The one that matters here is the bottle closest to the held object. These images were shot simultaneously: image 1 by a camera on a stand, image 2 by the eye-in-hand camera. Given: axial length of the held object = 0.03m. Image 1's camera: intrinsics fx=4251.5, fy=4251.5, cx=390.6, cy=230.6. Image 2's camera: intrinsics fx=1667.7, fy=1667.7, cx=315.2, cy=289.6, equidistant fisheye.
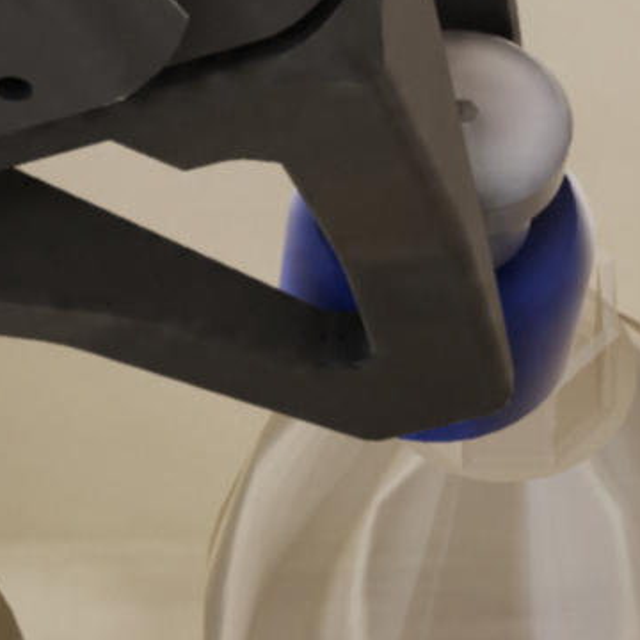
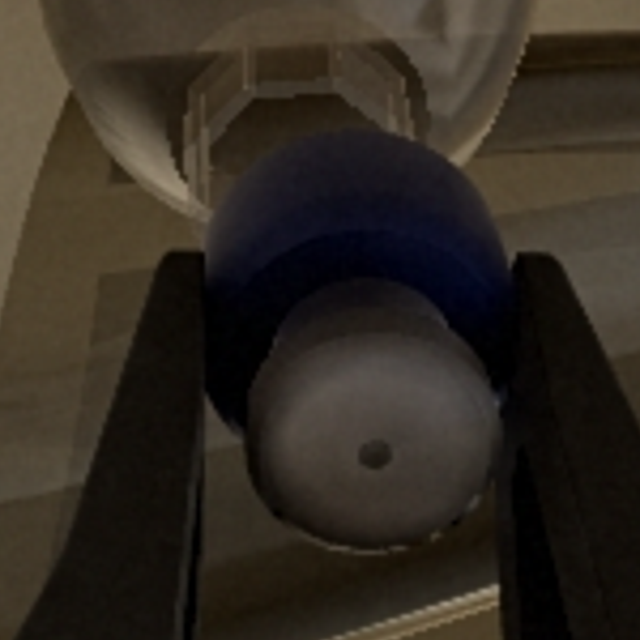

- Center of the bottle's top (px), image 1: [505, 298]
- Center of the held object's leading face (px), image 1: [426, 314]
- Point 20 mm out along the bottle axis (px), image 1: [510, 165]
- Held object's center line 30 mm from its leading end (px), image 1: [463, 110]
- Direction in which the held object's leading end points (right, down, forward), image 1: [-0.09, 0.57, 0.82]
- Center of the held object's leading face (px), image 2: [351, 272]
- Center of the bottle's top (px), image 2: [302, 184]
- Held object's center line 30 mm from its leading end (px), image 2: [375, 455]
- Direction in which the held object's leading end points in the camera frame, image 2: [-0.04, -0.44, 0.90]
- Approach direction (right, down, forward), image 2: [-0.04, -0.52, 0.85]
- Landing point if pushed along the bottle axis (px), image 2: [349, 253]
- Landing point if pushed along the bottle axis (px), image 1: [426, 335]
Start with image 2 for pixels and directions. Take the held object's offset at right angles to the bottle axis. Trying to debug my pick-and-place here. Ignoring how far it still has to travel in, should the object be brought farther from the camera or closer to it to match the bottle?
Closer
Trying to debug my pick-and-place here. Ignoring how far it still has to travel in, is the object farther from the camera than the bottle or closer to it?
Farther
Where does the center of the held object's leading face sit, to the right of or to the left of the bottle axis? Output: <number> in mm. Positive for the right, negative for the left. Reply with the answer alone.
3.6
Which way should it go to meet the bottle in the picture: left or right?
Left
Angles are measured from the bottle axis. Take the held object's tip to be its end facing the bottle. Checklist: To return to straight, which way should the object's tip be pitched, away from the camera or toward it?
The tip should be pitched 5° toward the camera.
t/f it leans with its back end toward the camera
true
